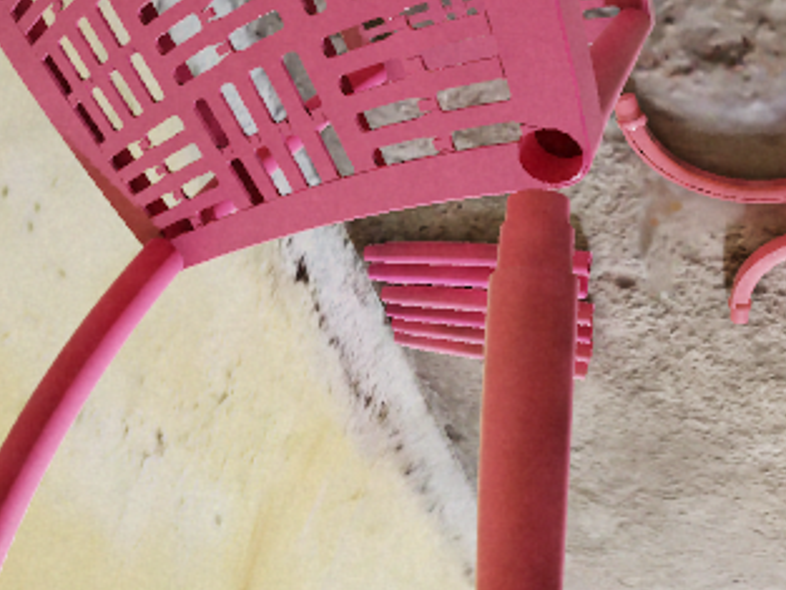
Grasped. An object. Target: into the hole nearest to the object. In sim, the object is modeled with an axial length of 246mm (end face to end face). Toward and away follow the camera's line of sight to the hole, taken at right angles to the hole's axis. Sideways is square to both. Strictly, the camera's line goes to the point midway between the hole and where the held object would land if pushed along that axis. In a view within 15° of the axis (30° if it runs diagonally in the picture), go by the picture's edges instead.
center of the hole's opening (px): (550, 156)
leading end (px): (539, 202)
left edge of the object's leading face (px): (507, 198)
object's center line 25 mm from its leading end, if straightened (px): (516, 248)
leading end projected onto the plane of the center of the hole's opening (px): (561, 159)

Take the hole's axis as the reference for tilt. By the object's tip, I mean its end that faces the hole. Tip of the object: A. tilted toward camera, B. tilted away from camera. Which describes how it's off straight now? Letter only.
A

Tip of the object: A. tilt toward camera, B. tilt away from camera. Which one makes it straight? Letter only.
B

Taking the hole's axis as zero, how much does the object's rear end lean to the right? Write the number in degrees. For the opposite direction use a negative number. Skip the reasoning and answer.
20
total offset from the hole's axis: 0.0036 m
